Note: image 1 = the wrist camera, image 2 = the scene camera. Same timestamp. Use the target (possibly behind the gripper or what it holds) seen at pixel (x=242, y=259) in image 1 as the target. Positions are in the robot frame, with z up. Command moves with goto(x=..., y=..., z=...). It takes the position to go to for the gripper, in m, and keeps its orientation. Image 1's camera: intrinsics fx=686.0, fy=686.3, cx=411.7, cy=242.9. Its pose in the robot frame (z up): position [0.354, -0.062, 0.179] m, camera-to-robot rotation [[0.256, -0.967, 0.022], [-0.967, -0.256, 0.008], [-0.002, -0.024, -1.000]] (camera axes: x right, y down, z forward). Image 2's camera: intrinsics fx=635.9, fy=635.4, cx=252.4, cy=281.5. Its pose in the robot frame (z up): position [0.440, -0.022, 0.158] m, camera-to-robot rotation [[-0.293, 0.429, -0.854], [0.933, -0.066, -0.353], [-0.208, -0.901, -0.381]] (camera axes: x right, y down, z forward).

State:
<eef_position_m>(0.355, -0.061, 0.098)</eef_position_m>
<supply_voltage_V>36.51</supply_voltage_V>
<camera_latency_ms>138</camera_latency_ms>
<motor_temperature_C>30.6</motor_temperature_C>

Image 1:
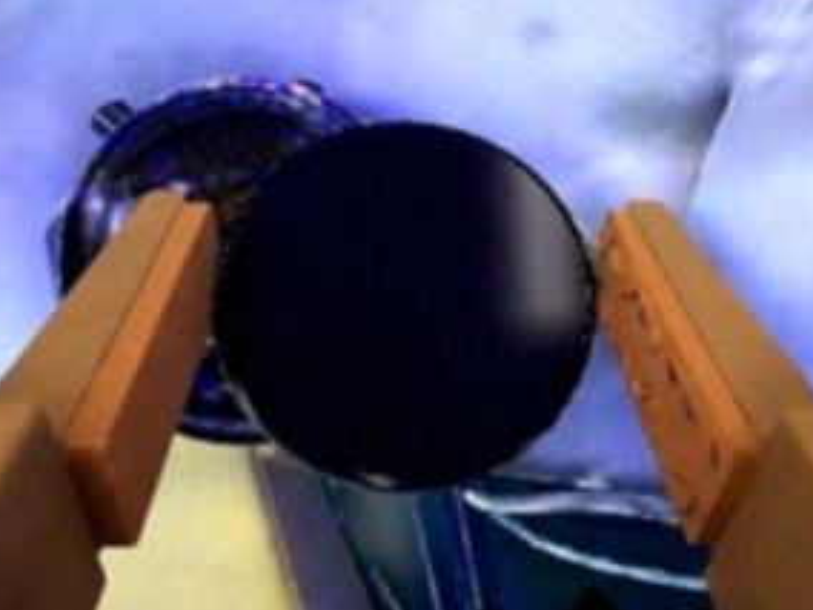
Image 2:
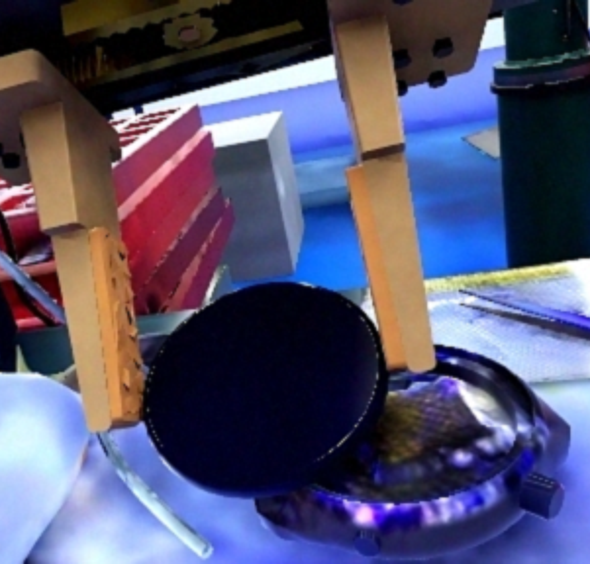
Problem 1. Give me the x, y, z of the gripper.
(0.355, -0.061, 0.098)
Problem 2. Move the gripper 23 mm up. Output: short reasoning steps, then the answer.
Now at (0.355, -0.061, 0.098)
Move by (0.000, 0.000, 0.023)
x: 0.355 + 0.000 = 0.355
y: -0.061 + 0.000 = -0.061
z: 0.098 + 0.023 = 0.121
So: goto(x=0.355, y=-0.061, z=0.121)
